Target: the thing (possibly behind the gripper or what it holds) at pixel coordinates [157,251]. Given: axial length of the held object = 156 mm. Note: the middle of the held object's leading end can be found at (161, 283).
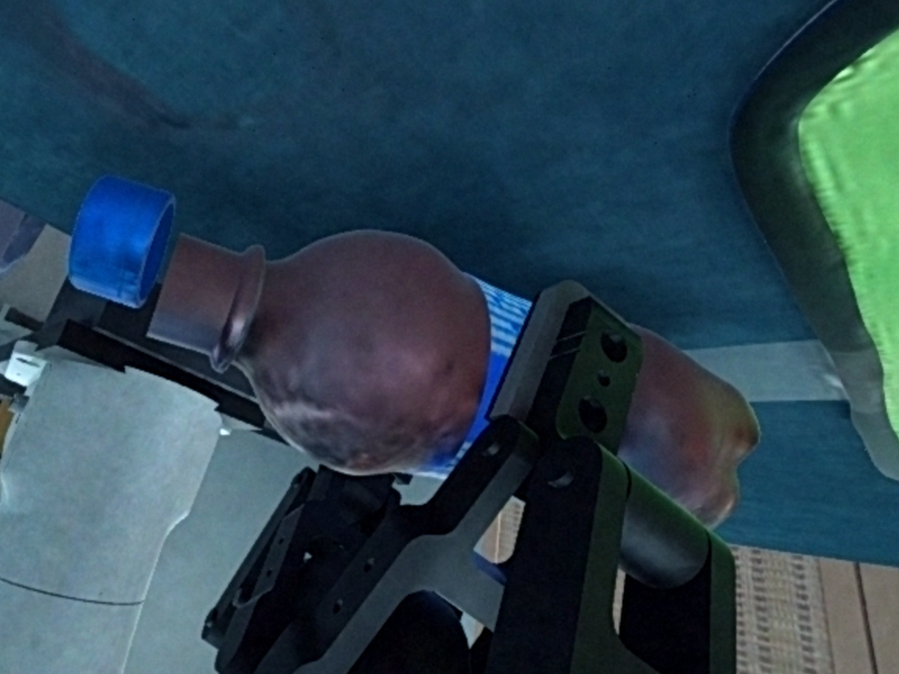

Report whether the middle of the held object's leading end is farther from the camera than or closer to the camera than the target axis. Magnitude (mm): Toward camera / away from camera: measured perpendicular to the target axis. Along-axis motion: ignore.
Hard to tell from this view: somewhere between 15.0 mm closer and 4.0 mm closer. I'd look again from closer, or from another side.
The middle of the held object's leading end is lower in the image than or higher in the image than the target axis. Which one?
lower
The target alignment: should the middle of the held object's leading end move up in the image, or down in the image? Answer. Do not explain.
up
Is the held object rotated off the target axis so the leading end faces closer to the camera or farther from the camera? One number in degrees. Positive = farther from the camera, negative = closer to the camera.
-5
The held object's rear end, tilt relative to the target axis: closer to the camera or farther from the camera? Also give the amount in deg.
farther, 5 deg
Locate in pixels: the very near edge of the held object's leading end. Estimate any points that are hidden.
(159, 284)
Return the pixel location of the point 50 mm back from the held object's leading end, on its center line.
(354, 347)
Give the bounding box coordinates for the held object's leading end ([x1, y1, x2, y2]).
[144, 232, 179, 335]
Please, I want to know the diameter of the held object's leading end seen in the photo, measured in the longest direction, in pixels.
109 px
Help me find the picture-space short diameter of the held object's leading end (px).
3 px
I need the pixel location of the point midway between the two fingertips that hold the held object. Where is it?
(486, 350)
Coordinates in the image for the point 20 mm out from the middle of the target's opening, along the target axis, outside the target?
(233, 277)
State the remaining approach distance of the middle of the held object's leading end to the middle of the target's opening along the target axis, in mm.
4.8 mm
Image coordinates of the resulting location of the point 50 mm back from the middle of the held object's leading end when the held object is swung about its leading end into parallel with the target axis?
(360, 348)
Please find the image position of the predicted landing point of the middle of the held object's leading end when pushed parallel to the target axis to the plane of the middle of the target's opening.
(141, 276)
